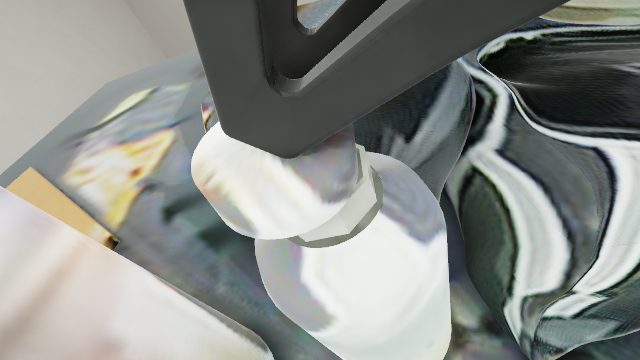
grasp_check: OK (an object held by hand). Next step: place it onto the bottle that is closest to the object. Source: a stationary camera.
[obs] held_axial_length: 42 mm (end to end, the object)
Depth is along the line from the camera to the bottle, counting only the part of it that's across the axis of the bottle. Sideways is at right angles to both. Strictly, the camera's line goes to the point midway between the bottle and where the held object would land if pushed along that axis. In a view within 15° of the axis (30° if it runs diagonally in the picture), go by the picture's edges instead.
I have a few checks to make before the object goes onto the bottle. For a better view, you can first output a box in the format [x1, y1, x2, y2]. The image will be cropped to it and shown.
[210, 40, 480, 310]
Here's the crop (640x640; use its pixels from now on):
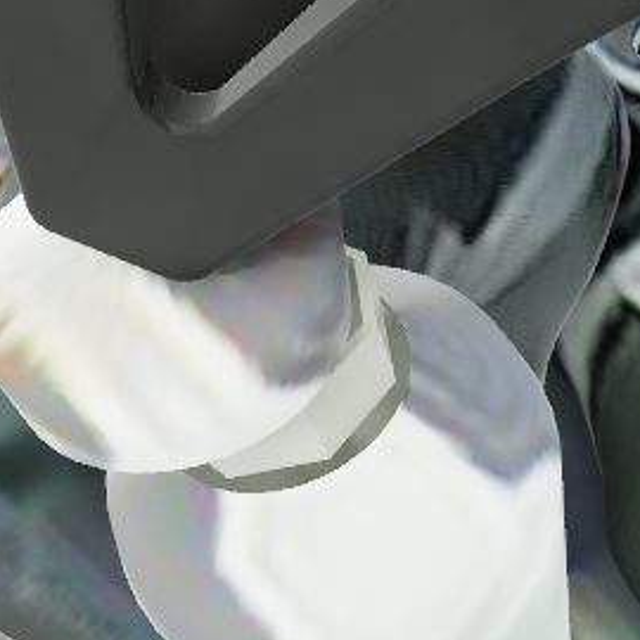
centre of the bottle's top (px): (248, 316)
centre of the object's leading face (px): (181, 325)
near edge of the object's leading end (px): (243, 454)
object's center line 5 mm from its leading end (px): (168, 293)
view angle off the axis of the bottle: 49°
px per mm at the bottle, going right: 8.5
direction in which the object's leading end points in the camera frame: [0.18, 0.66, 0.73]
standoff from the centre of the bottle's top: 5.8 mm
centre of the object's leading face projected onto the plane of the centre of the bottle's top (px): (201, 359)
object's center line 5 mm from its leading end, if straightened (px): (161, 293)
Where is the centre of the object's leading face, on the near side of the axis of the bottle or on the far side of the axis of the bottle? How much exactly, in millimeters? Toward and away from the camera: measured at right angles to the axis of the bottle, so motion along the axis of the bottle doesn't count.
2.5 mm to the near side
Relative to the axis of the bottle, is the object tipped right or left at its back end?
right
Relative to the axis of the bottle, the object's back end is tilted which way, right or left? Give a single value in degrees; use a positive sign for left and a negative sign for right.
-7
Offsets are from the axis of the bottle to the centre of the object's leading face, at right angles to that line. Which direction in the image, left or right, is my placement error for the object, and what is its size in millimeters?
Left, 7.1 mm
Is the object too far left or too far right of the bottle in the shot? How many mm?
Left, 7.1 mm
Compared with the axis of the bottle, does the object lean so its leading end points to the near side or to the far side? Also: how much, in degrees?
5° to the far side
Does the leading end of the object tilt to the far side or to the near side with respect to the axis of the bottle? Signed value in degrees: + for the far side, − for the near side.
5
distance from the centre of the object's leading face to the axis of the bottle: 7.6 mm
